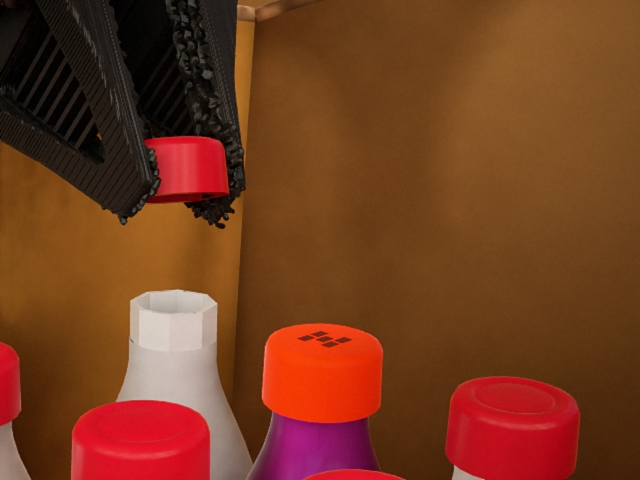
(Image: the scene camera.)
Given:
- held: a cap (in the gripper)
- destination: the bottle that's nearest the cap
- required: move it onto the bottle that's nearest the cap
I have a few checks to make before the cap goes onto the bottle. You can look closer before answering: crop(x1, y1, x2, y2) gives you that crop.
crop(20, 140, 330, 450)
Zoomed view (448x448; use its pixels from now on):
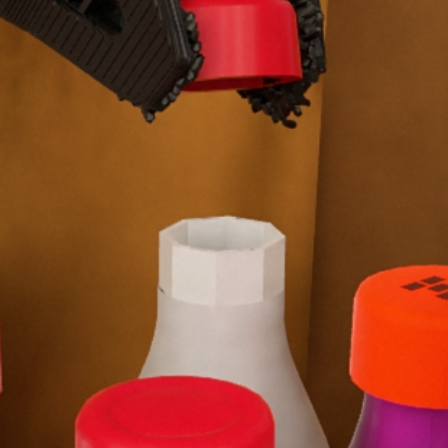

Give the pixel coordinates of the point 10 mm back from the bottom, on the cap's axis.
(218, 30)

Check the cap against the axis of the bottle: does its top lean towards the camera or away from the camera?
away

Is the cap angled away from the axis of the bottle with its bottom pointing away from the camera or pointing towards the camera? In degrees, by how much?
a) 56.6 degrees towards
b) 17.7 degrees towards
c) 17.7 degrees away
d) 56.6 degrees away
b

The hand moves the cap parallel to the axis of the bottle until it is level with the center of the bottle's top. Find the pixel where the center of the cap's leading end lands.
(219, 244)

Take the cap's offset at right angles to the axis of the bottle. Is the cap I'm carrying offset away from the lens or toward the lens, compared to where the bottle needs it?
It's offset toward the lens.

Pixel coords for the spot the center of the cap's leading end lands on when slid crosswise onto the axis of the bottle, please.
(225, 77)

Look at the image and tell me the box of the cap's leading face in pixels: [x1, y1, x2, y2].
[142, 74, 302, 93]

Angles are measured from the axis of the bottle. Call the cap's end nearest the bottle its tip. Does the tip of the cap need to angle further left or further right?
Further left

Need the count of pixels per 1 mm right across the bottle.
5.2

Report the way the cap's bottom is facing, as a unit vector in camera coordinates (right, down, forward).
[0.08, 1.00, -0.05]

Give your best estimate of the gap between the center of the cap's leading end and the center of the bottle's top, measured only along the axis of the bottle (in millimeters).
31.1

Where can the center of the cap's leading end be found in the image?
(223, 84)

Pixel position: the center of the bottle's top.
(222, 234)

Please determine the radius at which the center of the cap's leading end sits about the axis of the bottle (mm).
6.3
